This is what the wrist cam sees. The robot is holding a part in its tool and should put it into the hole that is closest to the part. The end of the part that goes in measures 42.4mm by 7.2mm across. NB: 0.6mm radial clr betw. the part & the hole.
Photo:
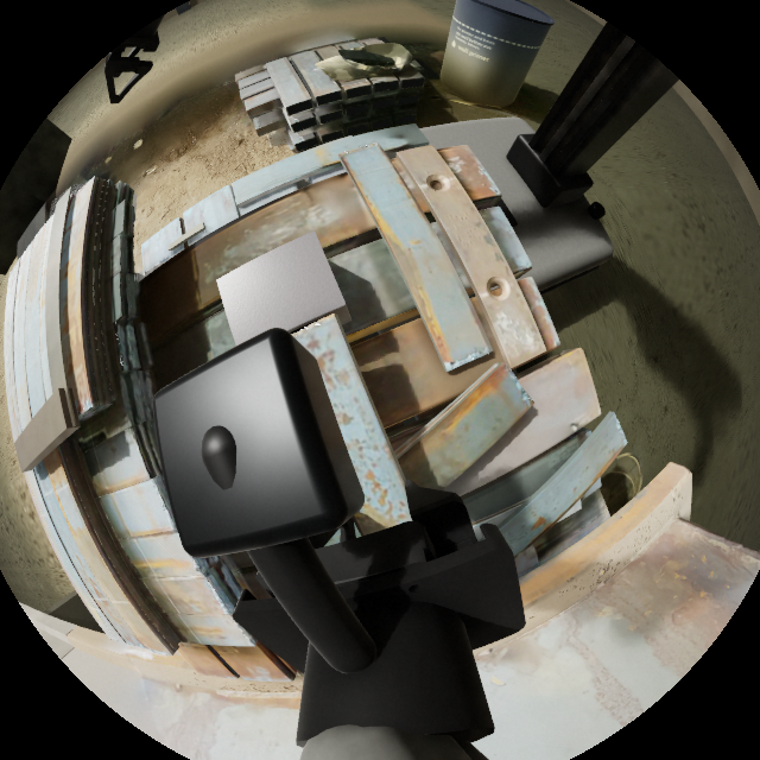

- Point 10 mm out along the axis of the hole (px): (304, 343)
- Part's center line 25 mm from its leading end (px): (319, 364)
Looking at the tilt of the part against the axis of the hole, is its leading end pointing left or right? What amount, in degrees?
1° right
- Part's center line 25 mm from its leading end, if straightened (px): (320, 363)
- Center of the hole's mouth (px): (299, 329)
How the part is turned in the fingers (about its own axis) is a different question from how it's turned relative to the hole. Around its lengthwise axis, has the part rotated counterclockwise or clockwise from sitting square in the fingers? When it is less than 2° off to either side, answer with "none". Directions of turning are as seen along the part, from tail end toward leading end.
Counterclockwise
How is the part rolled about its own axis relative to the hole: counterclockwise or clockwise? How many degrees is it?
13° counterclockwise
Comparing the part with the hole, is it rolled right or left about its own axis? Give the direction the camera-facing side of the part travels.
Left
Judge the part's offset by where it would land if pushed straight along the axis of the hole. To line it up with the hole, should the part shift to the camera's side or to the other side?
the other side
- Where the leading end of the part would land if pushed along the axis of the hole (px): (303, 321)
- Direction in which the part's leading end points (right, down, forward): [-0.38, -0.92, 0.01]
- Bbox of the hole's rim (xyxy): [269, 316, 329, 343]
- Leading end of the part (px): (305, 327)
